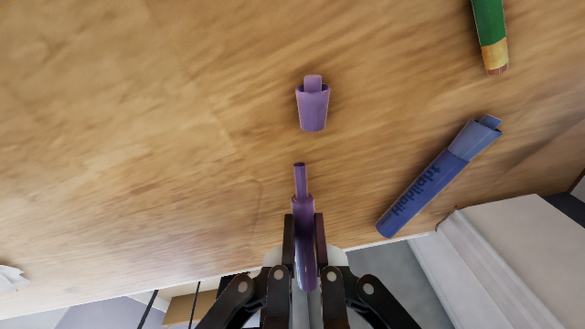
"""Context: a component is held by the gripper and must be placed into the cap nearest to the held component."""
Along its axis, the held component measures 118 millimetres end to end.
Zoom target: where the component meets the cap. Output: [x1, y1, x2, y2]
[230, 90, 360, 220]
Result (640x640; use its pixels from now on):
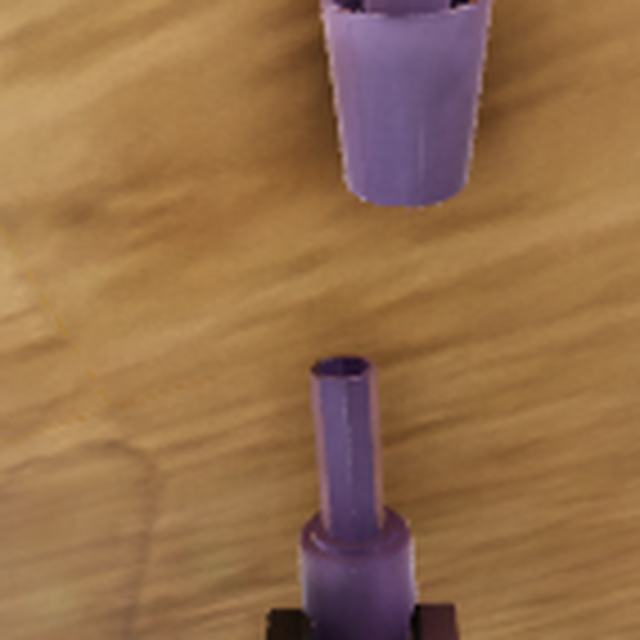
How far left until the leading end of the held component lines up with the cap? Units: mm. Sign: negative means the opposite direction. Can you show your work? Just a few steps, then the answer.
Leading end at [343, 367], cap at [406, 179]
Gap along the axis ≈ 24.8 mm
Pushed straight in, it lands at [334, 203]
Its miss has a component of 73.2 px left
Scale that way ≈ 8.34 px/mm
Offset = 73.2 / 8.34 = 8.8 mm
Final answer: -8.8
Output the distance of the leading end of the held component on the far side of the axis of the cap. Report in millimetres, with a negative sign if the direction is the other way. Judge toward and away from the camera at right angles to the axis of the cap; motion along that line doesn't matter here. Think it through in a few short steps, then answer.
Leading end at [343, 367], cap at [406, 179]
Gap along the axis ≈ 24.8 mm
Pushed straight in, it lands at [334, 203]
Its miss has a component of 21.5 px toward the camera
Scale that way ≈ 3.88 px/mm
Offset = 21.5 / 3.88 = 5.5 mm
Final answer: -5.5
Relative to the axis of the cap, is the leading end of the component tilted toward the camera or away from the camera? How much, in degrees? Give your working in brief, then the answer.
Leading end at [343, 367]
30 mm back along its center line: [355, 551]
If it were straight, that would be at [351, 520]
The difference has a component of 34.5 px toward the camera
At about 4.99 px/mm, that's 34.5 / 4.99 = 6.9 mm
Its back end leans asin(6.9 / 30) = 13° that way, so its leading end points away from the camera
Final answer: 13° away
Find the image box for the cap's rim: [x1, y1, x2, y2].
[352, 155, 462, 205]
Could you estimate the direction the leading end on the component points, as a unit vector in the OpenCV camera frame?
[-0.08, -0.91, -0.41]
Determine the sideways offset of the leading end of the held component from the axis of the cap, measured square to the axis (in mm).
10.4
